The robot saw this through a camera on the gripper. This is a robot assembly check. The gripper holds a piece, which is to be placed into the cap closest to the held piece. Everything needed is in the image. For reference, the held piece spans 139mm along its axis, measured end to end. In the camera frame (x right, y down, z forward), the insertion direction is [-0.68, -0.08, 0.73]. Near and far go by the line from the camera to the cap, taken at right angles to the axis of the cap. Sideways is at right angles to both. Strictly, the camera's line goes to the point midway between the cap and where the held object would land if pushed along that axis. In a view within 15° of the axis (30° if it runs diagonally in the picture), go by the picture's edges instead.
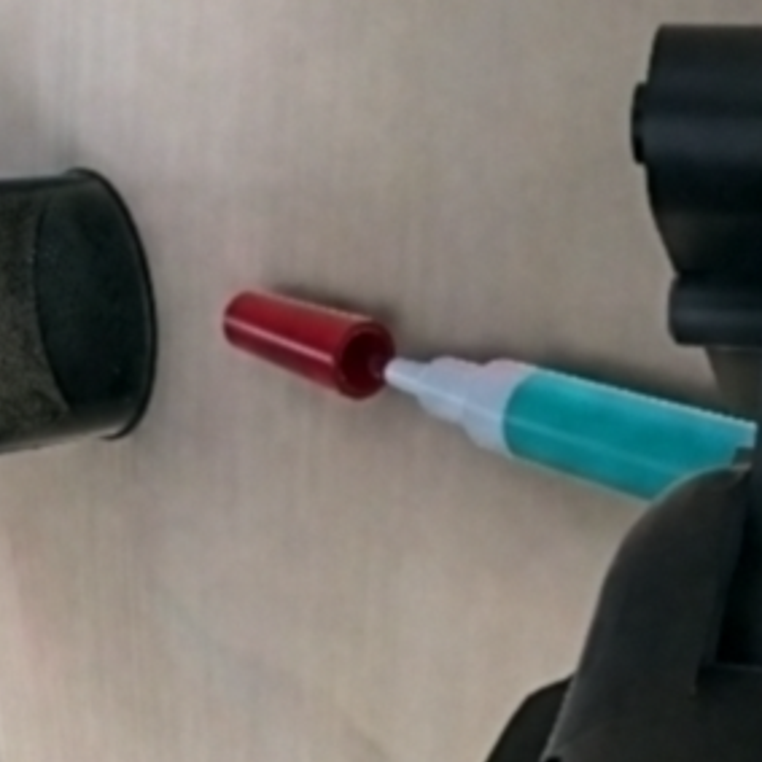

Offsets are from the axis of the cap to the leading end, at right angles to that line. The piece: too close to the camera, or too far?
Too close

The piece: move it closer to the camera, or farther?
Farther

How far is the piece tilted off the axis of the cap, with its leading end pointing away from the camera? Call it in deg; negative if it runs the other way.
0.7
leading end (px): (372,364)
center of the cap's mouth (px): (365,360)
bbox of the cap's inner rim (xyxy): [341, 330, 388, 390]
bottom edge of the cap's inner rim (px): (355,389)
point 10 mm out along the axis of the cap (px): (397,371)
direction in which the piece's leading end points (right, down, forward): [-0.67, -0.07, 0.74]

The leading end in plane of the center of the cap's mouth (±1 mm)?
no
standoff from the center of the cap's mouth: 4.5 mm
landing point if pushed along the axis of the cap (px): (358,359)
